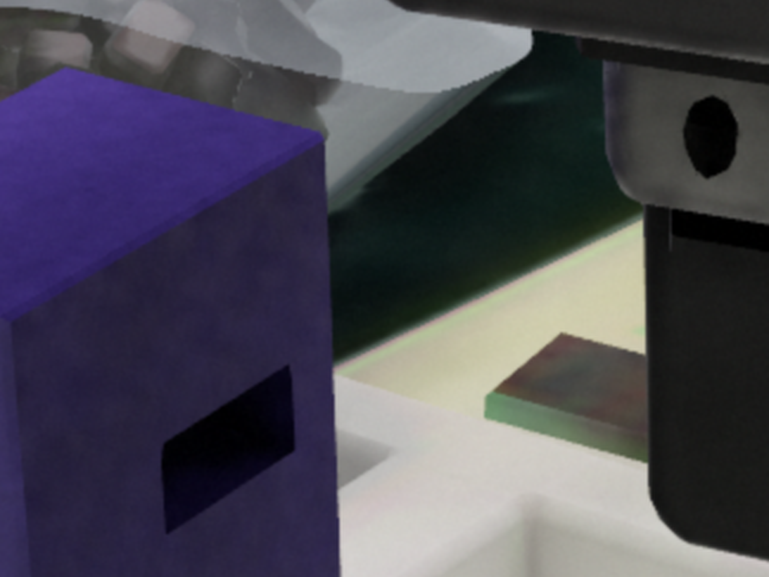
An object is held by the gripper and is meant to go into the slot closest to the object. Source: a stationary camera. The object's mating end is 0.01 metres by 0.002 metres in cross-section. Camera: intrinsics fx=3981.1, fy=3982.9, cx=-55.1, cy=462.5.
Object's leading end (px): [521, 373]
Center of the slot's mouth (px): [229, 447]
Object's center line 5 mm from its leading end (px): [588, 391]
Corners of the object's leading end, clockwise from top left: [484, 391], [558, 329], [558, 355], [484, 418]
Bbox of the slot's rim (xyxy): [160, 362, 295, 535]
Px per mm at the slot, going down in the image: 14.0
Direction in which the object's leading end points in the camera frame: [-0.81, -0.25, 0.54]
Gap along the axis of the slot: 23.9 mm
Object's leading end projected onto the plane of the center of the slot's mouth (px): [236, 291]
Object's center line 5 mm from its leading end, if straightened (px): [585, 391]
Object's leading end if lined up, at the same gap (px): [509, 537]
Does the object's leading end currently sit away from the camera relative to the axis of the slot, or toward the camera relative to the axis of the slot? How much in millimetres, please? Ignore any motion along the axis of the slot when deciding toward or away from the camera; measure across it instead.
4.9 mm toward
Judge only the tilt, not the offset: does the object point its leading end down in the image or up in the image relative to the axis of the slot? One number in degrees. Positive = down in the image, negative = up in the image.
+1
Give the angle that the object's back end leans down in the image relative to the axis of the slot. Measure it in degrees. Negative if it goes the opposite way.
-1
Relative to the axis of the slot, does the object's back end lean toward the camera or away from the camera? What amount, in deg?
5° away
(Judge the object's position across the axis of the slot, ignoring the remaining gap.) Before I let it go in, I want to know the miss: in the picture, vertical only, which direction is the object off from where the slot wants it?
Up
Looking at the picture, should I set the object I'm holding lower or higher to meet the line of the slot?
lower
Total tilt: 5°
